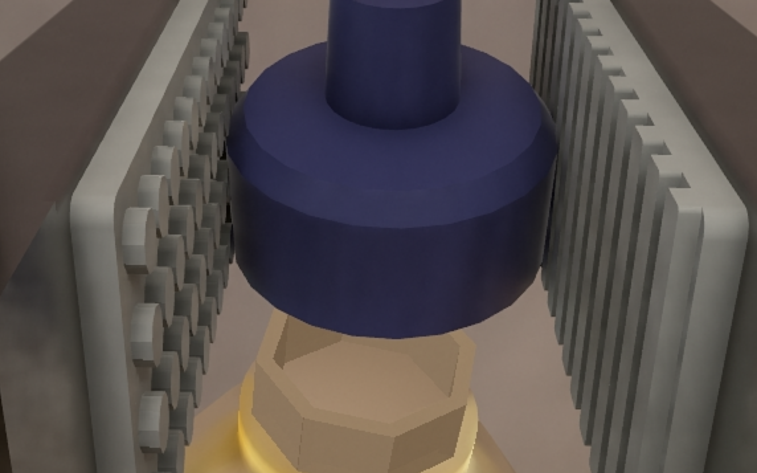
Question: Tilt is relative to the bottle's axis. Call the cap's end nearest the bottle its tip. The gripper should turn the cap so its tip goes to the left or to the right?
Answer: So the tip goes to the left.

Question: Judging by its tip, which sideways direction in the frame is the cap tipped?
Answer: Right

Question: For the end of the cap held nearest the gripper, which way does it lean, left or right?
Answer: left
